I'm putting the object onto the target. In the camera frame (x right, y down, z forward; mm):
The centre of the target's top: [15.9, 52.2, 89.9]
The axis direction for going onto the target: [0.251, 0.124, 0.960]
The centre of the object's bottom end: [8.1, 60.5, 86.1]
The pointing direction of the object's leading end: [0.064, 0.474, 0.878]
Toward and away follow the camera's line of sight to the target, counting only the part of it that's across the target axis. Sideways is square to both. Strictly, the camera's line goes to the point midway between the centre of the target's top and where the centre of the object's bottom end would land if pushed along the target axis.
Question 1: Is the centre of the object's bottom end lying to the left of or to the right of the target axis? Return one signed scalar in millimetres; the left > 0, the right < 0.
4.3
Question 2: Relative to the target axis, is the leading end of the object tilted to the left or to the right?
Left
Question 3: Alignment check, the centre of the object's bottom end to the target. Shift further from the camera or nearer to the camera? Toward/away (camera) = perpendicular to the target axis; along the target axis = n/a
Nearer
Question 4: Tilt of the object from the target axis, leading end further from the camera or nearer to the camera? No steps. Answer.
Further
